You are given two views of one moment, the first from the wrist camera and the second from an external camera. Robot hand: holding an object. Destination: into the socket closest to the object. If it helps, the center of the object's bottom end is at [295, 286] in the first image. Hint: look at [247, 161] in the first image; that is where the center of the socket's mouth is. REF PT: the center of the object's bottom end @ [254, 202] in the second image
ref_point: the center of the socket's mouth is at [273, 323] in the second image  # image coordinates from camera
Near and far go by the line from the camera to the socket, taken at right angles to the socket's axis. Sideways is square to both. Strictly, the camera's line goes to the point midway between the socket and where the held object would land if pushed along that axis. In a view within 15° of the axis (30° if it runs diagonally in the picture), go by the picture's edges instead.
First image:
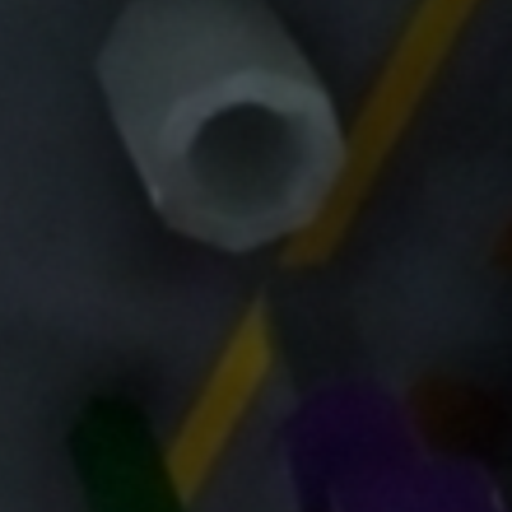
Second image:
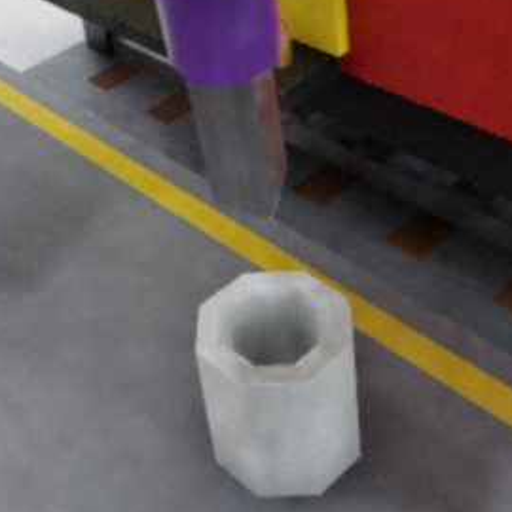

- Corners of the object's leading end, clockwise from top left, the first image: [259, 262], [326, 254], [330, 310], [264, 318]
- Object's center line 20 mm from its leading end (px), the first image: [336, 409]
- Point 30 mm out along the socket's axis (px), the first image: [335, 314]
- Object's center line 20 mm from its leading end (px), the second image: [231, 81]
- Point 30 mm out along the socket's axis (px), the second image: [252, 154]
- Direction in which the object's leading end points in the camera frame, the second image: [0.17, 0.77, 0.62]
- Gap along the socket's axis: 24.0 mm
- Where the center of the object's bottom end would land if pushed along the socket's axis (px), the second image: [271, 335]
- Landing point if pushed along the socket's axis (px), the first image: [228, 166]

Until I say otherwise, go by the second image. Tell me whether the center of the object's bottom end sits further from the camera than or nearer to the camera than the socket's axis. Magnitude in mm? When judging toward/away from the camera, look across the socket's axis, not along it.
2.2 mm nearer

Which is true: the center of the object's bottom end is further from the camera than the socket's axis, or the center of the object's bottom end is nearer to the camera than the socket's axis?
Nearer

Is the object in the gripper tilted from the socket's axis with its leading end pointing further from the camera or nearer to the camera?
Further

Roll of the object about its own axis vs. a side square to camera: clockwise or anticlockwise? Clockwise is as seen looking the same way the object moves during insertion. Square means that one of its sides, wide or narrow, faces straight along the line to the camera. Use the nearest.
Clockwise

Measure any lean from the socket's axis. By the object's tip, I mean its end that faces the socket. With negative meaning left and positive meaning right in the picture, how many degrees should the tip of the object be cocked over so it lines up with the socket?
-2°

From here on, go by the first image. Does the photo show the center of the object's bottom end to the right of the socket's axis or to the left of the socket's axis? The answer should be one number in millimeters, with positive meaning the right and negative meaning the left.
-2.1

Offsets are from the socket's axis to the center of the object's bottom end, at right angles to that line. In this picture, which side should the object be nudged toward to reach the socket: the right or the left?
It should be nudged toward the right.
